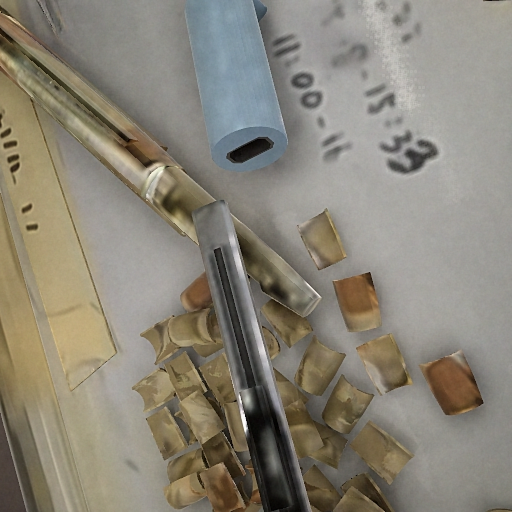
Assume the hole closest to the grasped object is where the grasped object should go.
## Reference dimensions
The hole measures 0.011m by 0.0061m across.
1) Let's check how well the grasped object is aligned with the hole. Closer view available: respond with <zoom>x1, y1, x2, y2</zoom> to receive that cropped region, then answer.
<zoom>90, 80, 340, 330</zoom>
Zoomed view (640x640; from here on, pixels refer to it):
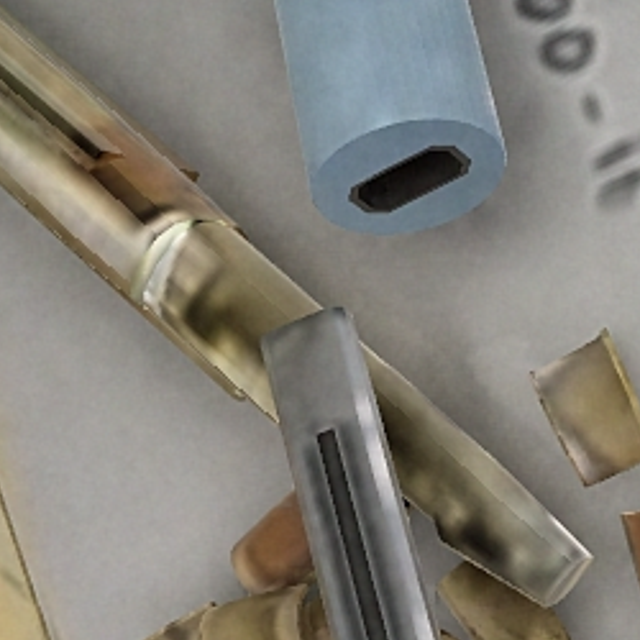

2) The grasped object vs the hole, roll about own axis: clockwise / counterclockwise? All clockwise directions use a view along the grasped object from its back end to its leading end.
Clockwise

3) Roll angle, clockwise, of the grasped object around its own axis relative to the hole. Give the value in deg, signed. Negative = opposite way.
11

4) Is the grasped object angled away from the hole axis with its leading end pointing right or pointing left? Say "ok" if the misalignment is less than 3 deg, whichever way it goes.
Left

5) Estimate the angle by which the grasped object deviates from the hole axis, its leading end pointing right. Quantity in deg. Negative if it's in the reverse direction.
-4

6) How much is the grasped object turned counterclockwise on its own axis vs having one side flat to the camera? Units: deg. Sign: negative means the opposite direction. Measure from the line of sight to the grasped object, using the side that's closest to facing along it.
17

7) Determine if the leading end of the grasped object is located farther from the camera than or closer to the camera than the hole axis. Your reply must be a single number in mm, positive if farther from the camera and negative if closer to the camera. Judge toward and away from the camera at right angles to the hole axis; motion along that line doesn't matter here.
12

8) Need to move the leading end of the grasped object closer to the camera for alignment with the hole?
Yes

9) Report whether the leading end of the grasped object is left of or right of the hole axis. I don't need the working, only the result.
Left

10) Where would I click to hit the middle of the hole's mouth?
(409, 180)

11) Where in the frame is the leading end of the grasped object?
(306, 328)

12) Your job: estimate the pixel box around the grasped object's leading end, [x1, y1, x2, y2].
[259, 306, 352, 349]

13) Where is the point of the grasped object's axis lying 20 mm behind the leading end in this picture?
(350, 499)

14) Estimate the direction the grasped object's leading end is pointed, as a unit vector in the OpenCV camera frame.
[-0.25, -0.90, 0.36]

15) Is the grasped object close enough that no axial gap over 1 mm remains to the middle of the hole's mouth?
No

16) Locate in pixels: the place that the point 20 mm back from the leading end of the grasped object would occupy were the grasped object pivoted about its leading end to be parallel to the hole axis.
(336, 500)

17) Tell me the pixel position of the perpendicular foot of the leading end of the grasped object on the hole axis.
(424, 247)
